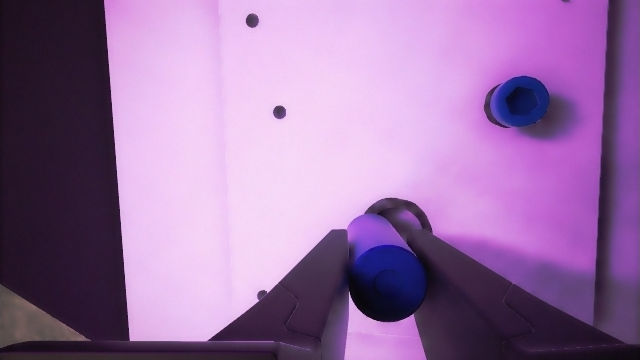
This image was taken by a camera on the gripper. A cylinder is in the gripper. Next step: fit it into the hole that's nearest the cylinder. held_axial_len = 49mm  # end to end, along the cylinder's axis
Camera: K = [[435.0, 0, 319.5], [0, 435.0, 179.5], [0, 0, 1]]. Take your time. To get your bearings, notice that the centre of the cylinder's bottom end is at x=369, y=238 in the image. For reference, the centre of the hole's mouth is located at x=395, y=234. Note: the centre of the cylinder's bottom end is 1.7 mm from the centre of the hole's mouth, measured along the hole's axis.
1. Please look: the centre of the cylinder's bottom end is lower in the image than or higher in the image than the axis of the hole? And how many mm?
1 mm lower
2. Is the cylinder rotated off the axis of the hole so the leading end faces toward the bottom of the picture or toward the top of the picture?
Down
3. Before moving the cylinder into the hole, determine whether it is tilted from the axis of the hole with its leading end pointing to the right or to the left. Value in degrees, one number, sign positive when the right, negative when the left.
-10
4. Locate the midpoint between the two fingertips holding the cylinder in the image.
x=371, y=248
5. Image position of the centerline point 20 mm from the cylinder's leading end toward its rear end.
x=375, y=252
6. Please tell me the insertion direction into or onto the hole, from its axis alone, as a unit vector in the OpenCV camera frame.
[0.22, -0.11, 0.97]
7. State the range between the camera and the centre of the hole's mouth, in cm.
13.7 cm
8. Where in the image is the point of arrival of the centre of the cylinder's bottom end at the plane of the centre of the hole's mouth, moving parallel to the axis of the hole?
x=370, y=237
